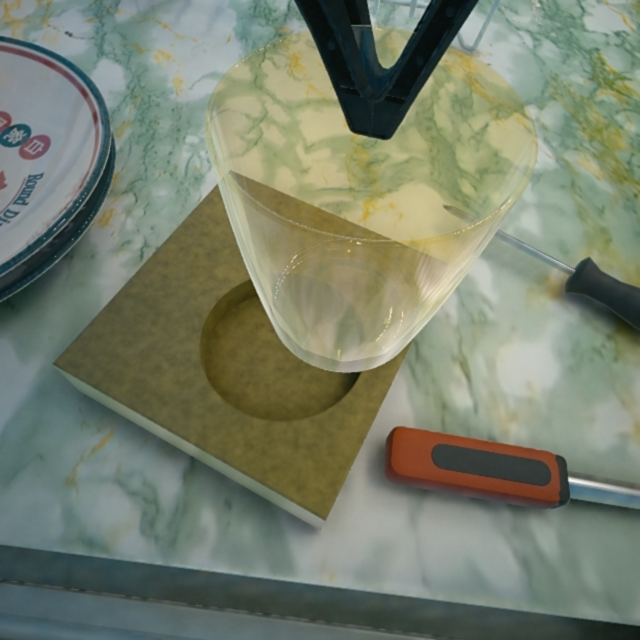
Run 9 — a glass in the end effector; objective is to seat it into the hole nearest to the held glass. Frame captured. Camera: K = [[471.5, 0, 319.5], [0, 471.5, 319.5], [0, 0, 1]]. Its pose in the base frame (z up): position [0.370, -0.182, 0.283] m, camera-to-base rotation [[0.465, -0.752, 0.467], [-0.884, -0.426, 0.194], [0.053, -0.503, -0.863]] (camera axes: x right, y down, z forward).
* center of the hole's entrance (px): [283, 340]
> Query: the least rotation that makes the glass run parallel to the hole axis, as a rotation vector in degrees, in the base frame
[1, 0, 0]
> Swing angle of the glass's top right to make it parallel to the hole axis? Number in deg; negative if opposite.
+1
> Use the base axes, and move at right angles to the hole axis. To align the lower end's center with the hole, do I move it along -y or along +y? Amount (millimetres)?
13.9 mm +y
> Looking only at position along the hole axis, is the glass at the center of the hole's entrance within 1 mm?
yes
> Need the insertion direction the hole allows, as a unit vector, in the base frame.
[0.00, 0.00, -1.00]
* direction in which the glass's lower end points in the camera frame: [-0.04, 0.50, 0.86]
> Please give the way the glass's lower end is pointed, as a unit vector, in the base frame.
[0.01, -0.02, -1.00]
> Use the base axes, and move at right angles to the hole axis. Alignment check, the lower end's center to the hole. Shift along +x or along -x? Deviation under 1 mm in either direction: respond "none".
-x
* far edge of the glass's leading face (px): [346, 250]
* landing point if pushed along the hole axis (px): [343, 308]
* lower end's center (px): [343, 307]
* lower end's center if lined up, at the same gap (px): [283, 339]
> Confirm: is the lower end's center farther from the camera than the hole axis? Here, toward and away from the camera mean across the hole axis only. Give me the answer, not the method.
yes
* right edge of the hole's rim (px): [366, 347]
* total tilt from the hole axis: 1 degree
